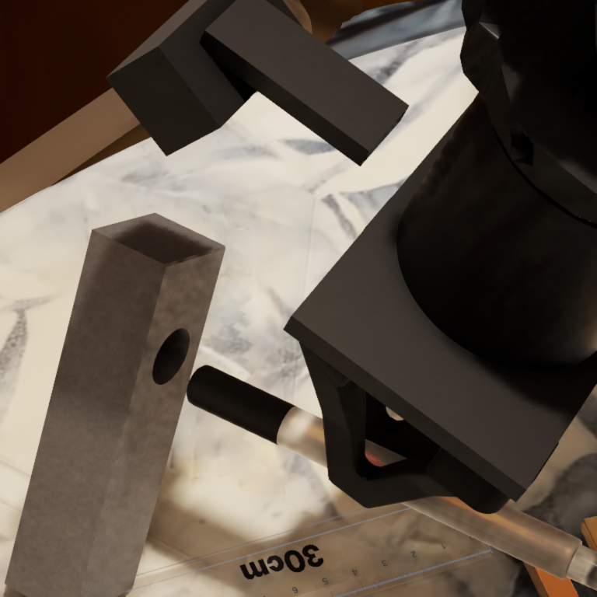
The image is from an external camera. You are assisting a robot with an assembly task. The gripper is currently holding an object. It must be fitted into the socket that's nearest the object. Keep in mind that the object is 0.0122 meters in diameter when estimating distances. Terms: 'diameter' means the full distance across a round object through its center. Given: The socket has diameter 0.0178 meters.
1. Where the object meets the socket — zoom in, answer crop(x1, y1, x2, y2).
crop(80, 230, 340, 490)
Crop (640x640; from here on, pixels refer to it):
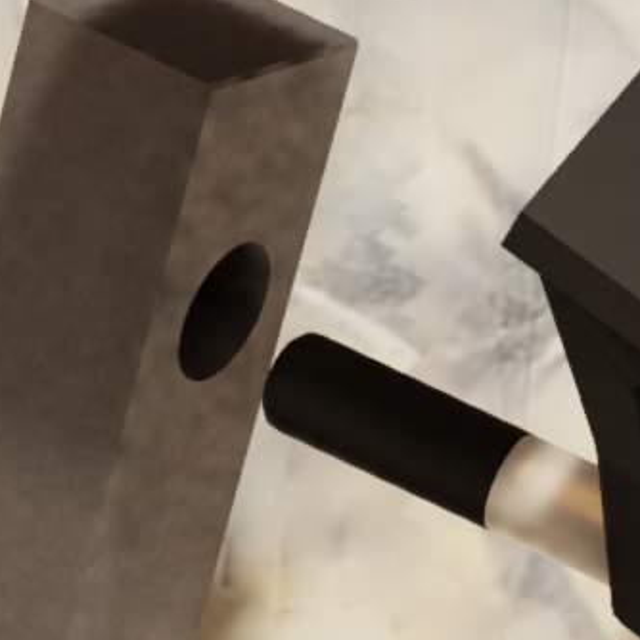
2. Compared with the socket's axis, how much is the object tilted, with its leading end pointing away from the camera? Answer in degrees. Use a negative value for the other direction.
-4
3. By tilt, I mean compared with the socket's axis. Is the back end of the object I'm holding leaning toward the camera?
No.
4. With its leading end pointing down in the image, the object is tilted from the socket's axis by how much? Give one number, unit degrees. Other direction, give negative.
2
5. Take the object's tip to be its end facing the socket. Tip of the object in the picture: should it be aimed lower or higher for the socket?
higher
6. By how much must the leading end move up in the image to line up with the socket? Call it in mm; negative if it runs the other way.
3.4
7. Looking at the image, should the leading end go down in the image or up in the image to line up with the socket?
Up
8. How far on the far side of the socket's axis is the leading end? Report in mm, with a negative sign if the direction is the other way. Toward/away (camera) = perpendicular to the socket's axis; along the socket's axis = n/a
-2.2
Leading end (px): (283, 375)
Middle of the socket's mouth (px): (224, 311)
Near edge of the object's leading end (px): (267, 366)
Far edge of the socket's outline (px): (254, 327)
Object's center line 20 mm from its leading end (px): (431, 444)
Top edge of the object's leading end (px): (305, 328)
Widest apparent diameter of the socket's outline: 153 px
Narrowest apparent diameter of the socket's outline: 67 px
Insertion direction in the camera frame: [-0.83, -0.40, 0.40]
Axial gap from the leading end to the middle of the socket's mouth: 11.5 mm
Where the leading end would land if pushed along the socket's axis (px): (203, 334)
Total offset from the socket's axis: 4.1 mm
